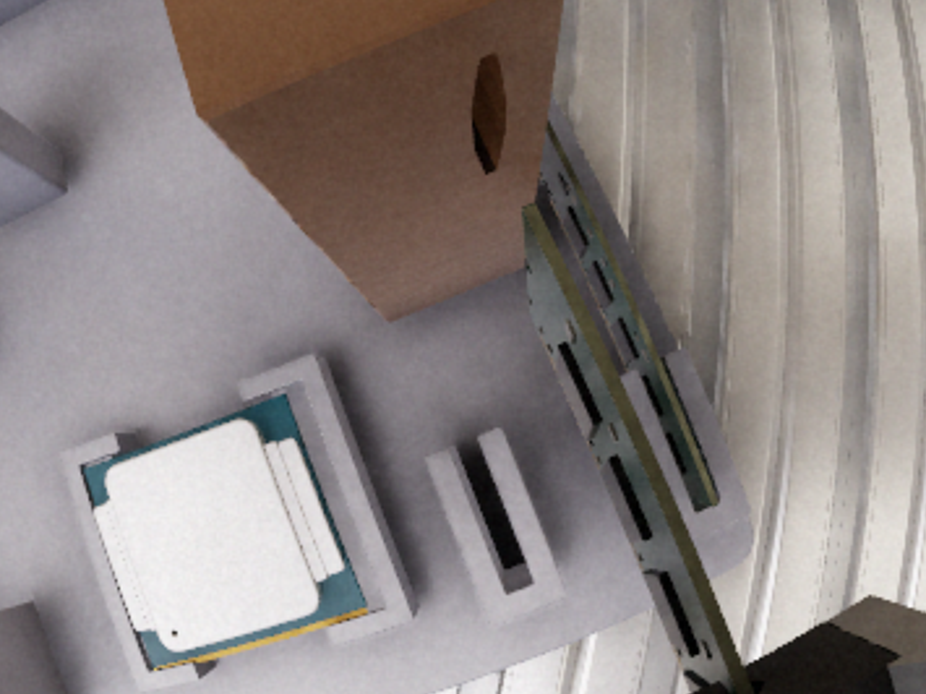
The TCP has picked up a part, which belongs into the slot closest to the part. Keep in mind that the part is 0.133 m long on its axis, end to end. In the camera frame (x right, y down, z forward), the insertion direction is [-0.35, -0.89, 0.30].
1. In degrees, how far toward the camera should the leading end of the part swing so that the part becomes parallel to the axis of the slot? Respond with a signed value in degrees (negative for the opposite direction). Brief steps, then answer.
If it were straight, the part would be seen about 80° from end-on
It's seen about 70° from end-on
Its back end leans 80 - 70 = 10° toward the camera, so its leading end points away from the camera
So: +10

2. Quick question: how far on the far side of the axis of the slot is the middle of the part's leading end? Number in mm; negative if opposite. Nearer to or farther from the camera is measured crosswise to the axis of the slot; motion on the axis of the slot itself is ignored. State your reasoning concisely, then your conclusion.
Leading end at [531, 267], slot at [489, 124]
Gap along the axis ≈ 15.9 mm
Pushed straight in, it lands at [473, 140]
Its miss has a component of 7.2 px away from the camera
Scale that way ≈ 3.28 px/mm
Offset = 7.2 / 3.28 = 2.2 mm
So: +2.2
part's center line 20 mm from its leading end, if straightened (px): [605, 441]
